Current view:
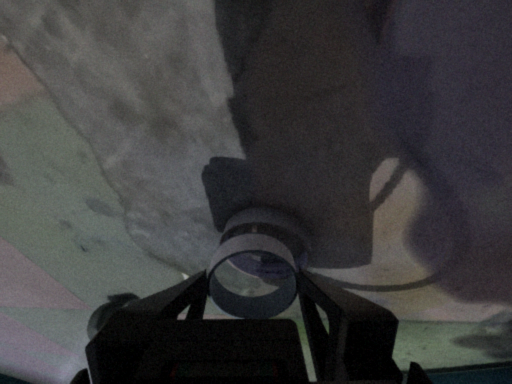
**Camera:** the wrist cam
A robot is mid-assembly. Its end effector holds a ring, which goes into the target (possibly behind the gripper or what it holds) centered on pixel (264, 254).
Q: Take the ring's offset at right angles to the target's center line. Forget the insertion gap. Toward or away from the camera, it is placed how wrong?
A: Too much toward the camera
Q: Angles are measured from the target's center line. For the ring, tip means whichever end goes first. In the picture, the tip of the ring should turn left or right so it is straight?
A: right
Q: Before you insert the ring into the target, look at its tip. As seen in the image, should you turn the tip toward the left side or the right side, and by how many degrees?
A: The right side, 9 degrees
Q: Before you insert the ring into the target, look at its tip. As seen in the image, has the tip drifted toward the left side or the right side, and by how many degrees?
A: The left side, 9 degrees
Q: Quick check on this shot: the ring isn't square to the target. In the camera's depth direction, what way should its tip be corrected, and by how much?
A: Toward the camera, 18°
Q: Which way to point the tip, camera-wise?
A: Toward the camera.
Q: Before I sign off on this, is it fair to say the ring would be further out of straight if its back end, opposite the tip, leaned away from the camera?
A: No
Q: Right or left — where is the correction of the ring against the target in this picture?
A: Right
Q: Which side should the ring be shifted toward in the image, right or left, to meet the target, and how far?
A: Right, 6.8 mm
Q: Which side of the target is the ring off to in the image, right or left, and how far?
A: Left, 6.8 mm
